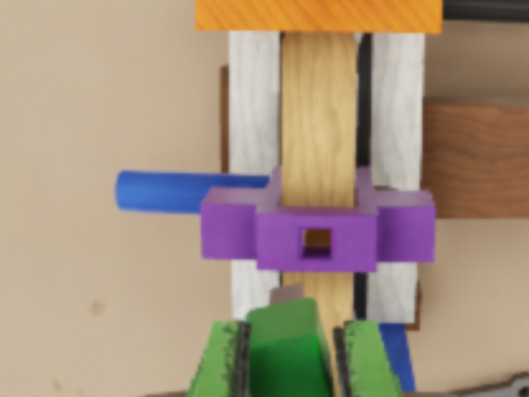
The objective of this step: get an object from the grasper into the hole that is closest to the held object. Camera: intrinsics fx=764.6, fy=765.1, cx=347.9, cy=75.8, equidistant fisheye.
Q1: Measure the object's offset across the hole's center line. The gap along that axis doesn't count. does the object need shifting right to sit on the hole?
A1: yes
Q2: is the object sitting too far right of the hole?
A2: no
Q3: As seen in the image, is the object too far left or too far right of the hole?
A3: Too far left
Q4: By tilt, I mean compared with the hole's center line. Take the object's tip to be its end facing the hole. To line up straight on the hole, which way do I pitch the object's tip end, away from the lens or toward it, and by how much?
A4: Toward the lens, 4°
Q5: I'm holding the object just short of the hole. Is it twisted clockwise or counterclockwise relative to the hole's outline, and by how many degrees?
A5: Counterclockwise, 14 degrees.
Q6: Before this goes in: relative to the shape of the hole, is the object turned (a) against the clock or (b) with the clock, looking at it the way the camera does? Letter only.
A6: a
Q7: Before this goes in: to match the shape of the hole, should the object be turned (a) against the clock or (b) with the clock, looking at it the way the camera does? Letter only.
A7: b
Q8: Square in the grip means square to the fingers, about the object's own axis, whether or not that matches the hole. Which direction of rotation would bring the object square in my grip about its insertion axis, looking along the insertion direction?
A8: Clockwise
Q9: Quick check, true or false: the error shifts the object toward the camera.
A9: False
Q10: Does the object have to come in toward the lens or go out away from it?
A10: in
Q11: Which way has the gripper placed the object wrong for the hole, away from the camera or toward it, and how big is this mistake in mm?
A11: Away from the camera, 4 mm.
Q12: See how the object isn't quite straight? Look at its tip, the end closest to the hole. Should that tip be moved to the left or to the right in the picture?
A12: Right
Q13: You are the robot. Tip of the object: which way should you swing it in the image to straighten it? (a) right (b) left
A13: a
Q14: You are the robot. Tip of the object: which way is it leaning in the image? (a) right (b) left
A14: b
